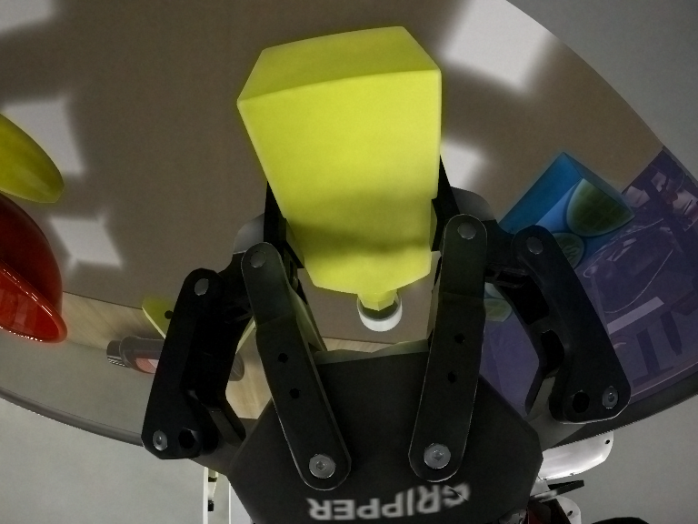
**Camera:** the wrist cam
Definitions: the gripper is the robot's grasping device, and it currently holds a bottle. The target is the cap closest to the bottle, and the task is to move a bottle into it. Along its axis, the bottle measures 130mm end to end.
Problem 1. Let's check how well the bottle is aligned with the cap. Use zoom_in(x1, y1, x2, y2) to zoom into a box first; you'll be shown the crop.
zoom_in(310, 200, 490, 380)
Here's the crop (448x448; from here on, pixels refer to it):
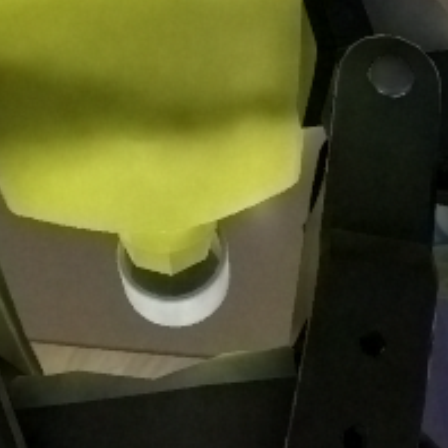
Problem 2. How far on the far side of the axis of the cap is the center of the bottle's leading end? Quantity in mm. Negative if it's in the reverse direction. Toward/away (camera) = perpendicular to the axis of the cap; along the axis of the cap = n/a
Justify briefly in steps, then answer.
Leading end at x=167, y=231, cap at x=172, y=252
Gap along the axis ≈ 12.8 mm
Pushed straight in, it lands at x=172, y=258
Its miss has a component of 6.1 px to the near side
Scale that way ≈ 3.7 px/mm
Offset = 6.1 / 3.7 = 1.6 mm
Final answer: -1.6
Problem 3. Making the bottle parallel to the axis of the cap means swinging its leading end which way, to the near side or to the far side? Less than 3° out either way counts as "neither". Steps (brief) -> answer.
Leading end at x=167, y=231
50 mm back along its center line: x=145, y=89
If it were straight, that would be at x=140, y=89
The difference has a component of 0.8 px to the near side
At about 4.41 px/mm, that's 0.8 / 4.41 = 0.2 mm
Its rear end leans asin(0.2 / 50) = 0° that way
Final answer: neither
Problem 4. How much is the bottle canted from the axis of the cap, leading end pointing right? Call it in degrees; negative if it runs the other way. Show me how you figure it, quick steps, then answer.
Leading end at x=167, y=231
50 mm back along its center line: x=145, y=89
If it were straight, that would be at x=140, y=89
The difference has a component of 4.7 px right
At about 5.77 px/mm, that's 4.7 / 5.77 = 0.8 mm
Its rear end leans asin(0.8 / 50) = 1° that way, so its leading end points left
Final answer: -1
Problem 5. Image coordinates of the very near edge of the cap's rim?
x=180, y=295
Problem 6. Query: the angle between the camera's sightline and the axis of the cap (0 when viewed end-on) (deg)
29°
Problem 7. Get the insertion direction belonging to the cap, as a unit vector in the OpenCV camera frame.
[0.17, 0.57, 0.80]
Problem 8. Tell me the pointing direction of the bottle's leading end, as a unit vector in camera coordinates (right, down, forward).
[0.15, 0.57, 0.81]
